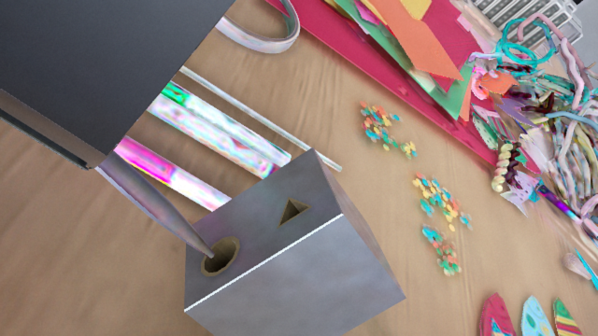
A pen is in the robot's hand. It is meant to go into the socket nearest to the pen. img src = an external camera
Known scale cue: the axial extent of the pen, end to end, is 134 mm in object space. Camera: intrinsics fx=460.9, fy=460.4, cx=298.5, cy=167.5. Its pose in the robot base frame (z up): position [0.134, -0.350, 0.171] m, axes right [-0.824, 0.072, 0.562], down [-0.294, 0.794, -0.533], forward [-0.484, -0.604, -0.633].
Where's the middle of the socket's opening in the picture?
[220, 255]
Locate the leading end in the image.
[212, 255]
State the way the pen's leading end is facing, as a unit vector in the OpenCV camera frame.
[0.53, 0.67, 0.52]
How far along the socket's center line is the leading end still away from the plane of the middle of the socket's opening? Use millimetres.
1 mm
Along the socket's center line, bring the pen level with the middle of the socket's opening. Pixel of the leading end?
[213, 257]
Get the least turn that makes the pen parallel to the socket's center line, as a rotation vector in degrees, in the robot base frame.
[0, -1, 0]
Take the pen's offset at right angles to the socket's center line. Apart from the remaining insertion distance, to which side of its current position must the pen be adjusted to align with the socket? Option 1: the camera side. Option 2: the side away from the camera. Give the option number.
1
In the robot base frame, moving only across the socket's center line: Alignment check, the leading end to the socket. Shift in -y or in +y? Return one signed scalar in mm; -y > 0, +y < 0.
0
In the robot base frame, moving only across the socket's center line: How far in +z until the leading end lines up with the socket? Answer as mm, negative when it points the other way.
+2
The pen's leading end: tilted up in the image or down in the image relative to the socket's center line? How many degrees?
Up, 1 deg
